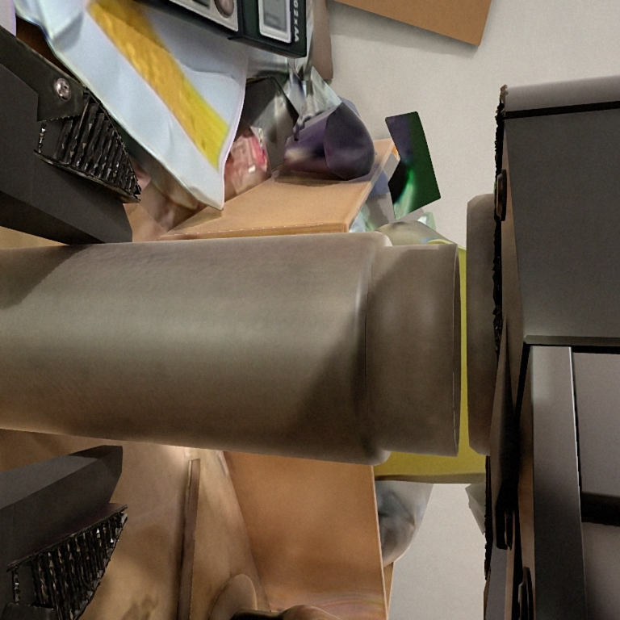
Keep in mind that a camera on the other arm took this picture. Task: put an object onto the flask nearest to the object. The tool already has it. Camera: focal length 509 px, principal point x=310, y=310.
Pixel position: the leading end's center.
x=469, y=323
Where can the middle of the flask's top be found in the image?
x=457, y=350
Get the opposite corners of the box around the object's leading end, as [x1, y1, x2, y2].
[465, 197, 471, 451]
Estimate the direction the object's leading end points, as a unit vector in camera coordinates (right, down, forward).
[-0.95, 0.01, 0.32]
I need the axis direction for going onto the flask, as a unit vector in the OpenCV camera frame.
[-0.95, 0.00, 0.32]
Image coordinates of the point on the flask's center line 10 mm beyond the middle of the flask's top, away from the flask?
x=499, y=351
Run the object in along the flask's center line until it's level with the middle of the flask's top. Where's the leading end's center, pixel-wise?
x=457, y=323
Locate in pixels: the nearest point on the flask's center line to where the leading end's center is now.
x=469, y=351
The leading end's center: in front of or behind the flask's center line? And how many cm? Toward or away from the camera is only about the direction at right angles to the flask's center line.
Hard to tell from this view: probably between 2.10 cm in front and 0.20 cm behind. A closer look or another angle would help.
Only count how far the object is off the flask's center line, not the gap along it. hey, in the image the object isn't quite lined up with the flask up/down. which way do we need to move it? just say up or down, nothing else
down
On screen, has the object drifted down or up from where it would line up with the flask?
Up
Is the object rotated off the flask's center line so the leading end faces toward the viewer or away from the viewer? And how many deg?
0.0°
